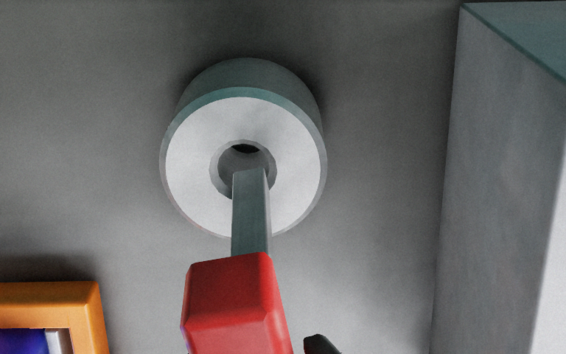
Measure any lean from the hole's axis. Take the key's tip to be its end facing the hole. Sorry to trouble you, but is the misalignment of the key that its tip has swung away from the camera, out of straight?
No
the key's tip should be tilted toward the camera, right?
no
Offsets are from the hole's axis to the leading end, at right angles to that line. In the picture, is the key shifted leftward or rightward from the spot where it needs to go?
It's shifted rightward.
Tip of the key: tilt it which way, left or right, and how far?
3° to the right
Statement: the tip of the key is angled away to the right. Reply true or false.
false
